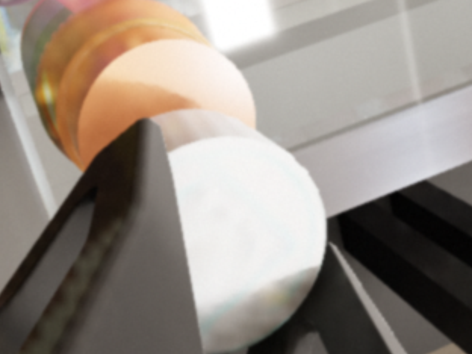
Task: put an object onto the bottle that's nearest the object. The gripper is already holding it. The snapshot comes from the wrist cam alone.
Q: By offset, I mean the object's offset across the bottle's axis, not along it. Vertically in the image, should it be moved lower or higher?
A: Higher
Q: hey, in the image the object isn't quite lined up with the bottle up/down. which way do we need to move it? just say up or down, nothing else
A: up
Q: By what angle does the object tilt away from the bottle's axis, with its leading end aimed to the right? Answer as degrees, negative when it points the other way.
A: -1
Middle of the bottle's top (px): (169, 130)
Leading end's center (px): (184, 210)
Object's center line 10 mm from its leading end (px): (200, 230)
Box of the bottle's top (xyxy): [77, 38, 256, 216]
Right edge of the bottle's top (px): (256, 124)
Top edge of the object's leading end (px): (185, 107)
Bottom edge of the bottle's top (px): (169, 217)
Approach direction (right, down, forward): [-0.25, -0.25, 0.94]
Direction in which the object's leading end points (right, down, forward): [-0.26, -0.25, 0.93]
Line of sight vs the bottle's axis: 22 deg
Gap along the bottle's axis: 13.4 mm
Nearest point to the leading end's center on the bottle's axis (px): (187, 149)
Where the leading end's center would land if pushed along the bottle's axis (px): (166, 186)
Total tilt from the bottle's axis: 1 deg
